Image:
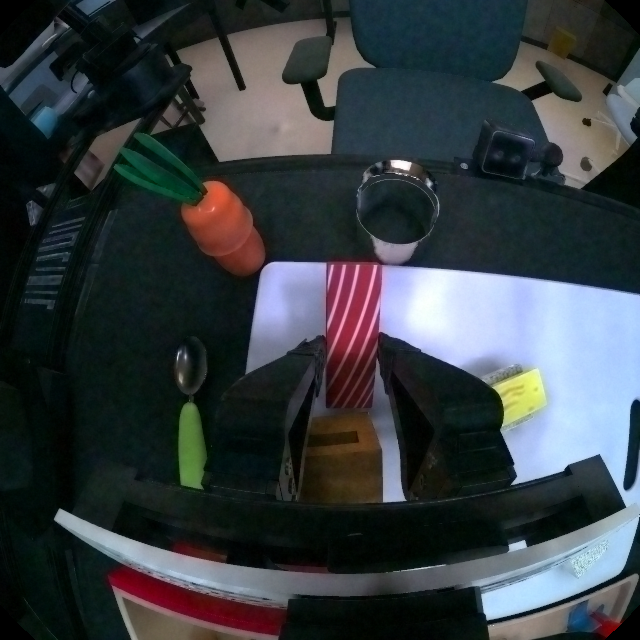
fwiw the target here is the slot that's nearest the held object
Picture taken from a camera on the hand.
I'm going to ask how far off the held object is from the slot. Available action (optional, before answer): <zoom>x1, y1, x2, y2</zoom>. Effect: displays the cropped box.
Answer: <zoom>210, 250, 470, 510</zoom>
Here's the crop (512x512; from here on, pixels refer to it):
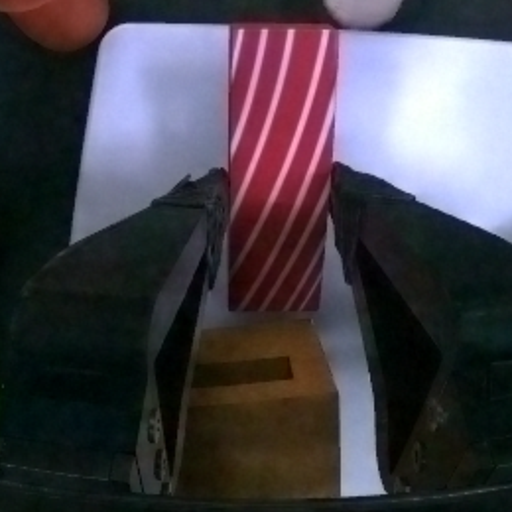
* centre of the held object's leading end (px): [271, 302]
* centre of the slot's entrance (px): [236, 372]
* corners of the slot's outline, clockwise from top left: [182, 365], [288, 355], [294, 379], [179, 389]
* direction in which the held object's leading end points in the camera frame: [0.00, 0.95, 0.32]
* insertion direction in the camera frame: [0.10, 0.99, 0.10]
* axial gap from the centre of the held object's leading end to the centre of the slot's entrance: 6.2 mm
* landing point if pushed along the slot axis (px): [273, 322]
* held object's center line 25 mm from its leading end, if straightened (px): [264, 216]

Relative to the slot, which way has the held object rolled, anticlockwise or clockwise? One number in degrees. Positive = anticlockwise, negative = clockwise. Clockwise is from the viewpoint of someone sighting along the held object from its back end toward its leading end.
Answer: +2

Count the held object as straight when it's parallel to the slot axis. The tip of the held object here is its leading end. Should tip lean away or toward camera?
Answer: toward

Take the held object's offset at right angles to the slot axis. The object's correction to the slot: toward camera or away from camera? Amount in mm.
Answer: Toward camera, 27.2 mm.

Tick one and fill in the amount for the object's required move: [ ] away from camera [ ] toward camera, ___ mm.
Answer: Toward camera, 27.2 mm

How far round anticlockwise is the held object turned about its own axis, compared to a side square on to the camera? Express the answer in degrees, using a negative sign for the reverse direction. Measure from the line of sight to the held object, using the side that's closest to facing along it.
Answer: +9

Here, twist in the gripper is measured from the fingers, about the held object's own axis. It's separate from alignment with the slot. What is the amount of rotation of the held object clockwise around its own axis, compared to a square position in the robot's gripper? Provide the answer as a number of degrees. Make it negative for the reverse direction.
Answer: -5

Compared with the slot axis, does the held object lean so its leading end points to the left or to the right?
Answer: left
